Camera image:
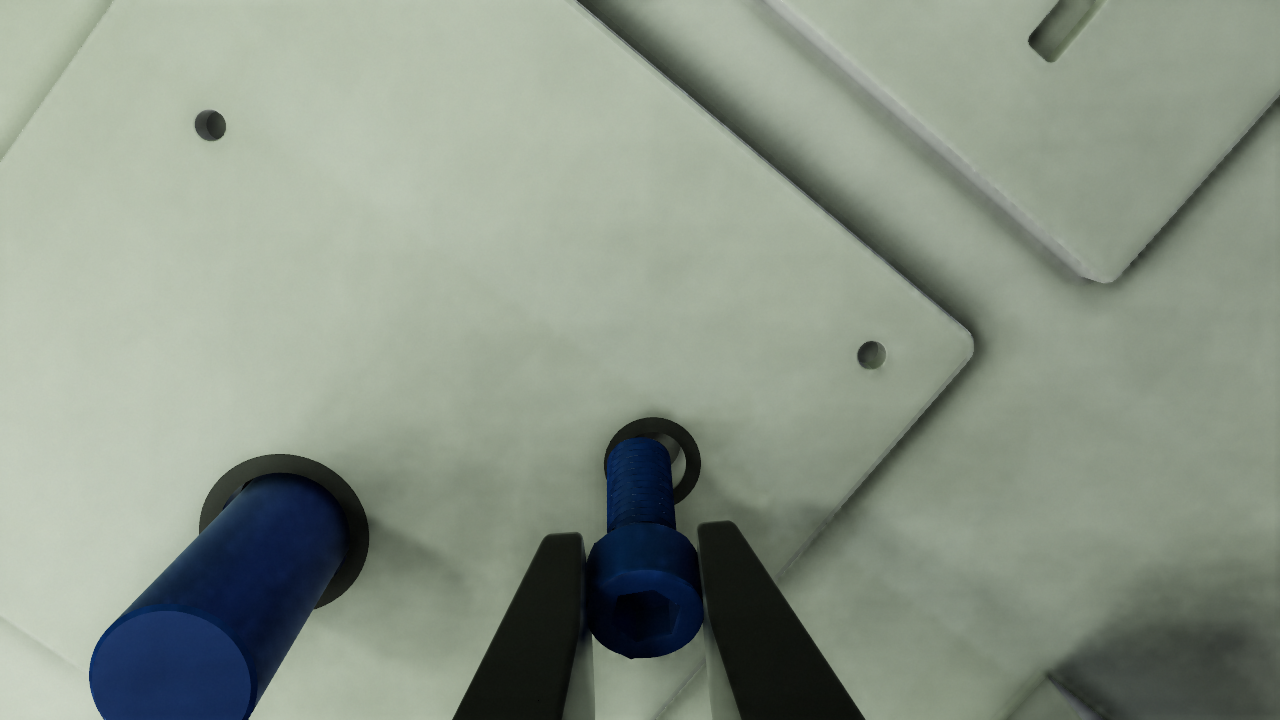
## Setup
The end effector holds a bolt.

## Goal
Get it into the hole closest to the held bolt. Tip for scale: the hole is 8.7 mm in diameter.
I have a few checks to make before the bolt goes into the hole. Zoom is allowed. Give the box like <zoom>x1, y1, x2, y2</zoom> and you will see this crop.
<zoom>450, 330, 730, 610</zoom>
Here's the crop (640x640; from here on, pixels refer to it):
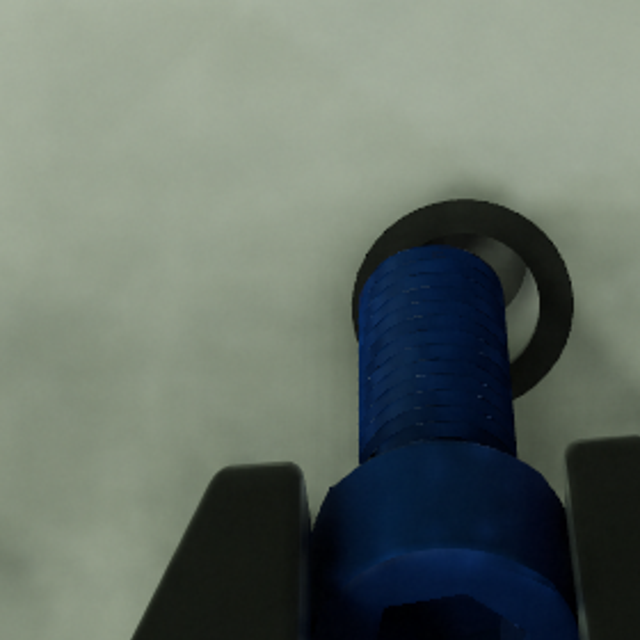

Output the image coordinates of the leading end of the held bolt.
[431, 298]

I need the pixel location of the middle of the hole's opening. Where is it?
[462, 307]

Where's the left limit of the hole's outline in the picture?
[386, 318]

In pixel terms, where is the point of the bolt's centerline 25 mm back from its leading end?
[444, 604]

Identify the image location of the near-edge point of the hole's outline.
[452, 233]

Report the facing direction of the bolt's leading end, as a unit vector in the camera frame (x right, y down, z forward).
[-0.03, -0.50, 0.87]

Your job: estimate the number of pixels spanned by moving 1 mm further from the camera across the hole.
16.7

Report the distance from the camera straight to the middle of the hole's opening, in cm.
15.0 cm

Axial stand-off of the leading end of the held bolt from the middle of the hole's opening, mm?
4.8 mm

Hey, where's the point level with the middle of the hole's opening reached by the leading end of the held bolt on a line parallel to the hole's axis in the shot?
[428, 274]

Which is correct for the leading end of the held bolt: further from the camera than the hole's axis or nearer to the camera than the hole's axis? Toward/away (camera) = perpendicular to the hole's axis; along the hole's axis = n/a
nearer

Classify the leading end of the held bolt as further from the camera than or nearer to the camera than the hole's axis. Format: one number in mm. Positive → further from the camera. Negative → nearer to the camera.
-2.2

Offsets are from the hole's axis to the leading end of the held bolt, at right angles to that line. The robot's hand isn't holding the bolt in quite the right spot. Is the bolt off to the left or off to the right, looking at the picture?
It's off to the left.

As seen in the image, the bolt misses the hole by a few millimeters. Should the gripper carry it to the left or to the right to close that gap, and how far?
To the right, 1.7 mm

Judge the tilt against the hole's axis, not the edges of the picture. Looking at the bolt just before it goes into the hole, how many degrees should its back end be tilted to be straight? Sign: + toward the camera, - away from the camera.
+18°

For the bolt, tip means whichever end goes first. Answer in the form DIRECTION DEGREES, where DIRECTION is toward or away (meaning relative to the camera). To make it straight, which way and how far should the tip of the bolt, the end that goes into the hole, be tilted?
away 18
